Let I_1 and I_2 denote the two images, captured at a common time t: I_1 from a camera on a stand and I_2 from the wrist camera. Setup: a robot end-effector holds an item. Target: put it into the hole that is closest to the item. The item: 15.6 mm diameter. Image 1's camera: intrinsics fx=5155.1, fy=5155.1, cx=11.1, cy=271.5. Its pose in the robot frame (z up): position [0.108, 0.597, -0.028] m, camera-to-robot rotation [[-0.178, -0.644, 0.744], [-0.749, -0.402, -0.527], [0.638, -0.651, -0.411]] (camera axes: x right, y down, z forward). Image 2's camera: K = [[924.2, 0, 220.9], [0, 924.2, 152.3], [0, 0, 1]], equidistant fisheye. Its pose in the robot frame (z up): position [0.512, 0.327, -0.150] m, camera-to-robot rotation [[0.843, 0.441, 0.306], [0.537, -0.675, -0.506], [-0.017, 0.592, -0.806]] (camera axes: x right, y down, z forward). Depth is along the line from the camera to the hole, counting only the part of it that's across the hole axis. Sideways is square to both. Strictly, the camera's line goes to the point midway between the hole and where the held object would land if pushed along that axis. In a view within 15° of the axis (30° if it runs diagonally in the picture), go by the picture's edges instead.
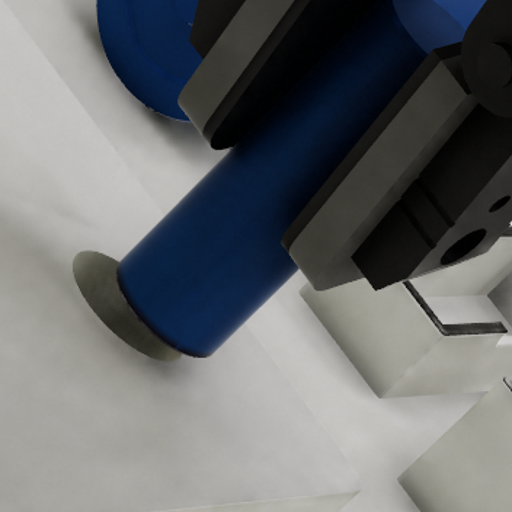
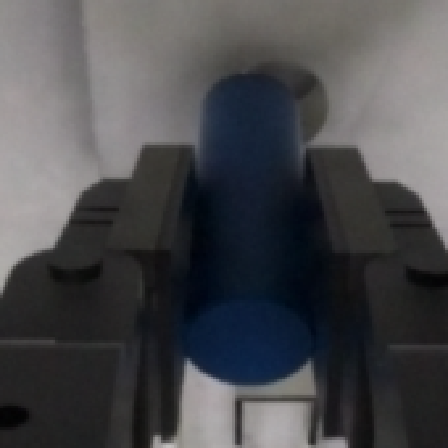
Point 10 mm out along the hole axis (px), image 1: (183, 250)
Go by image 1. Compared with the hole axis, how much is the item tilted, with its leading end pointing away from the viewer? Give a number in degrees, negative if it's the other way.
1
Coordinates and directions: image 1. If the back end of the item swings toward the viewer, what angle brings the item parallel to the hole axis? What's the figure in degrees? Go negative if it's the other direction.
-1
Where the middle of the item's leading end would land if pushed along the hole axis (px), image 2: (249, 99)
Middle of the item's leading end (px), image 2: (249, 114)
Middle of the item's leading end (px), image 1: (164, 310)
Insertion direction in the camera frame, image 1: [-0.64, 0.65, 0.41]
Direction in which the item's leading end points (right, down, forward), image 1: [-0.63, 0.64, 0.43]
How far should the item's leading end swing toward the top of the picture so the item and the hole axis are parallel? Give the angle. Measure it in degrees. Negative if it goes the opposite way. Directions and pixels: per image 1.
0
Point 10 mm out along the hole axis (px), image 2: (277, 144)
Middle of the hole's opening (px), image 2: (275, 108)
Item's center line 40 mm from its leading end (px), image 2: (249, 291)
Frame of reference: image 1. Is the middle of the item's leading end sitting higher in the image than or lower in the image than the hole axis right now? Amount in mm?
Lower, 3.4 mm
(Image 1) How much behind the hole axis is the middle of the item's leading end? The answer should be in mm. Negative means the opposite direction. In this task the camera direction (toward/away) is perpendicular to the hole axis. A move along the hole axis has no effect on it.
-3.0
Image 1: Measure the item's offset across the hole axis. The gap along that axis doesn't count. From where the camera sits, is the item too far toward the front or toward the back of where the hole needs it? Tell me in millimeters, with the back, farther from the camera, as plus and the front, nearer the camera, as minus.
-3.0 mm
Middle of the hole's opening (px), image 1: (128, 305)
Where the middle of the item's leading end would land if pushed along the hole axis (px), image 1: (141, 332)
